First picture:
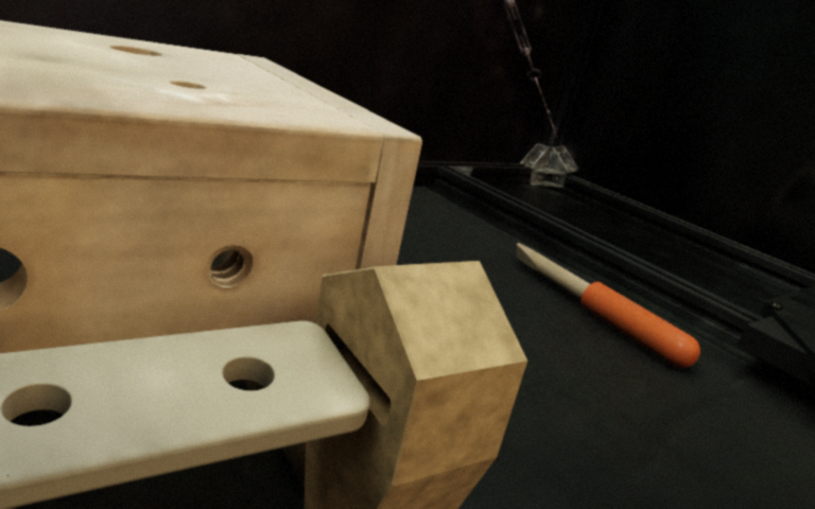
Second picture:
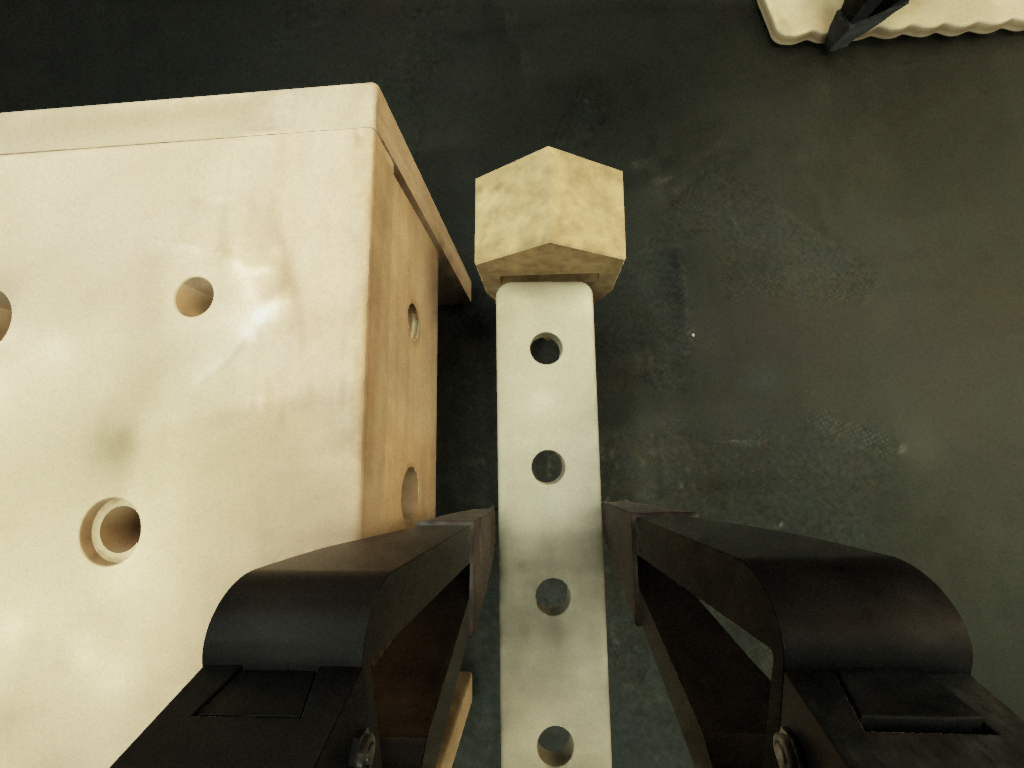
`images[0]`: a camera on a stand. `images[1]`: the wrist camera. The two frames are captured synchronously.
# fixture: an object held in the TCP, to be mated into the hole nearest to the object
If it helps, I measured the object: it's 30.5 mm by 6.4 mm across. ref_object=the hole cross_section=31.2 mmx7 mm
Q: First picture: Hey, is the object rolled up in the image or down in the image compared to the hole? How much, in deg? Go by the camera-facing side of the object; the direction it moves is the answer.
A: Down, 6.3 degrees
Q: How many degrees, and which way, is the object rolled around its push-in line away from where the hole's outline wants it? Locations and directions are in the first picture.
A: 6.3° clockwise.
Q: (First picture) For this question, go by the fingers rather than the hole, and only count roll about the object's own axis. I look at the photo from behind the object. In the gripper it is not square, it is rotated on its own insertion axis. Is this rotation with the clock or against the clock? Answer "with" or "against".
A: with
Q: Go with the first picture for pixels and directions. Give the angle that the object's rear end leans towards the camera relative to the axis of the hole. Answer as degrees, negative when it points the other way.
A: 0.8
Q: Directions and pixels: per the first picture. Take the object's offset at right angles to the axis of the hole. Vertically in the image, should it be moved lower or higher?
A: Lower
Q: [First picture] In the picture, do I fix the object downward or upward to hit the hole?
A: Fix it downward in the picture.
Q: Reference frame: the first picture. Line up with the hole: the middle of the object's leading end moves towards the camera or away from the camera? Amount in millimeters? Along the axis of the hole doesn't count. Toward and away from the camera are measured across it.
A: Towards, 1.5 mm
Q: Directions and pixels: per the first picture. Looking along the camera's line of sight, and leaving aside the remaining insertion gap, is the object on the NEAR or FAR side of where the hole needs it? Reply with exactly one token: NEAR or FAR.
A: FAR
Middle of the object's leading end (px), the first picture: (344, 369)
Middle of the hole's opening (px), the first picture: (353, 371)
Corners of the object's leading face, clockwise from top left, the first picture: (322, 320), (376, 401), (369, 425), (316, 342)
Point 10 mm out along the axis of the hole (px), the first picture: (311, 378)
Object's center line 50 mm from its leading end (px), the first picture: (87, 411)
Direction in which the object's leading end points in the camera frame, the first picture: [0.83, -0.04, 0.56]
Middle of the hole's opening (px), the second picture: (549, 278)
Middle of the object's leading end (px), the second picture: (544, 283)
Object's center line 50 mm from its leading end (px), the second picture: (548, 441)
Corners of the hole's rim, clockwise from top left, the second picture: (499, 276), (600, 272), (597, 281), (501, 284)
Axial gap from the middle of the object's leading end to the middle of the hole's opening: 1.4 mm
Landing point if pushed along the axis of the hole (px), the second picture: (544, 279)
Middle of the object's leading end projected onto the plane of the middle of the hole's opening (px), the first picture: (350, 369)
